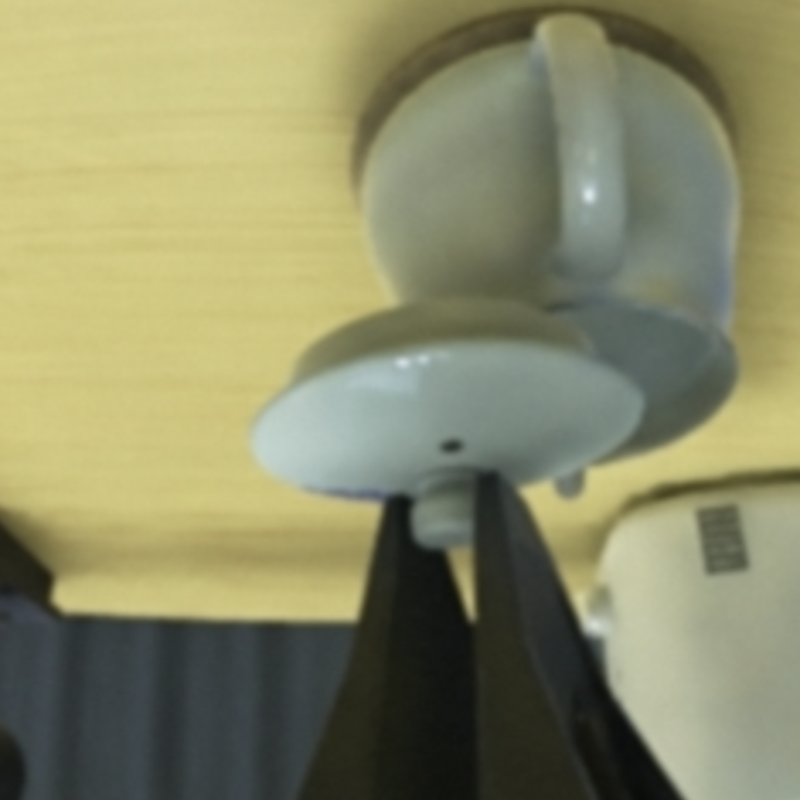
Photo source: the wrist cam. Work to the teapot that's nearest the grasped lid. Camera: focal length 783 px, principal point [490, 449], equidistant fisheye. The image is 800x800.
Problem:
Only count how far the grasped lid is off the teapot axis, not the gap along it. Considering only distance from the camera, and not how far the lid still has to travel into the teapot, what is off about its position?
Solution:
It is too close to the camera
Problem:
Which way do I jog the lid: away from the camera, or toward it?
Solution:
away
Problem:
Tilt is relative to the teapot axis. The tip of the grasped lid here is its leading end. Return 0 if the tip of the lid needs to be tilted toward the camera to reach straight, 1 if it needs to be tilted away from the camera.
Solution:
1
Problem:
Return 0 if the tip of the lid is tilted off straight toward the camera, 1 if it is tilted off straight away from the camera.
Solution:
0
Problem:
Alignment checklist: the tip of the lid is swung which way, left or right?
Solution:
left
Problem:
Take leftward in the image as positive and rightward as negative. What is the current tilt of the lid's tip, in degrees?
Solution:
2°
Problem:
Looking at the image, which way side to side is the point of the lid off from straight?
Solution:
Left
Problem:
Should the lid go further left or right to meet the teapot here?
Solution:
right
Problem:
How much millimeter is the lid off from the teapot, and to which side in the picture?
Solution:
24.3 mm to the left
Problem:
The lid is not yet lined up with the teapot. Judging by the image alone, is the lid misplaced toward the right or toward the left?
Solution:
Toward the left
